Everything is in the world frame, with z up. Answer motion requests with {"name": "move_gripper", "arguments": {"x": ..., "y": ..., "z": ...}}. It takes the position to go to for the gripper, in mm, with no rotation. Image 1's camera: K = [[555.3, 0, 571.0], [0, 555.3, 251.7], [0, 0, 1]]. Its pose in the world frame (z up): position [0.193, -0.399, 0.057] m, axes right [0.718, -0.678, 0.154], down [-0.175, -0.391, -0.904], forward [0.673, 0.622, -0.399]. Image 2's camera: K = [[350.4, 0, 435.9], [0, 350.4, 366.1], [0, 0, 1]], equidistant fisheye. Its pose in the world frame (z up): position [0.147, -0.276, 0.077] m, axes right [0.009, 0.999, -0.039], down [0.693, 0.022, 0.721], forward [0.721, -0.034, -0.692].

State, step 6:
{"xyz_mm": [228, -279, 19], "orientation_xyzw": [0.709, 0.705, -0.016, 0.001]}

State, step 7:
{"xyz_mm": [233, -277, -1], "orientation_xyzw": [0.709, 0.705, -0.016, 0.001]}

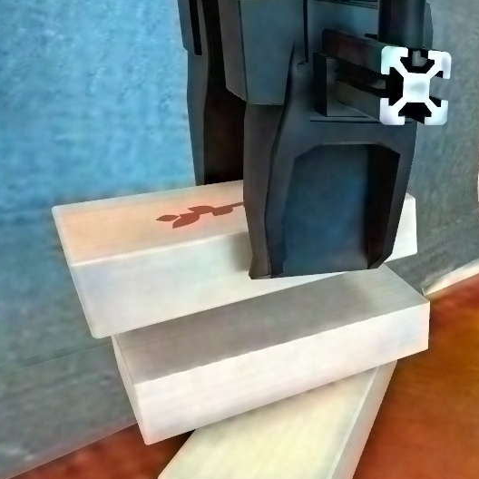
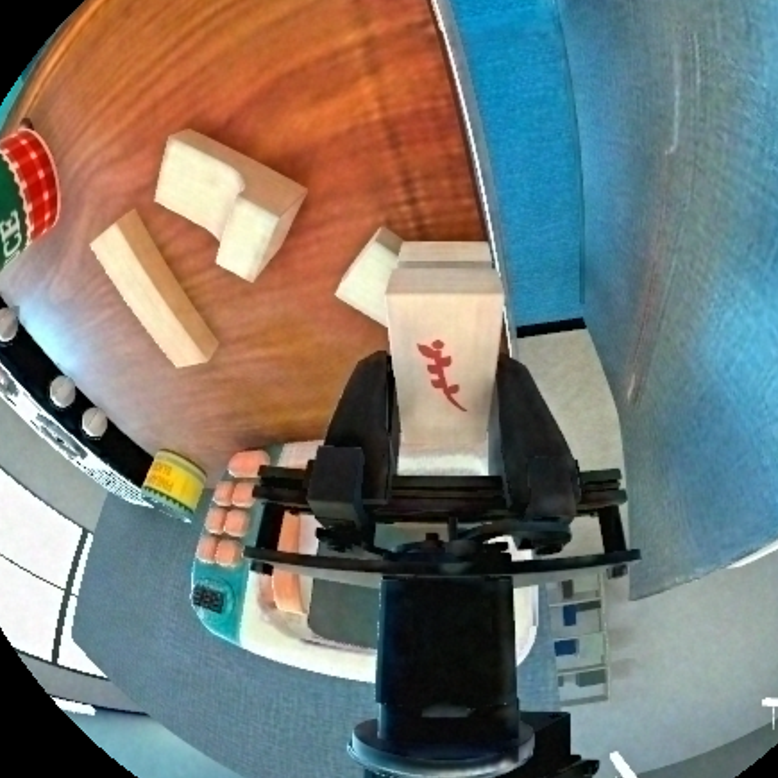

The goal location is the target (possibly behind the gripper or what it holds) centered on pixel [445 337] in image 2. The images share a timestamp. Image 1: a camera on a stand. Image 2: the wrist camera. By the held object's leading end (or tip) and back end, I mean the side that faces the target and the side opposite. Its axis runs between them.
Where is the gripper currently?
[233, -277, -1]
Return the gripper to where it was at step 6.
{"name": "move_gripper", "arguments": {"x": 228, "y": -279, "z": 19}}
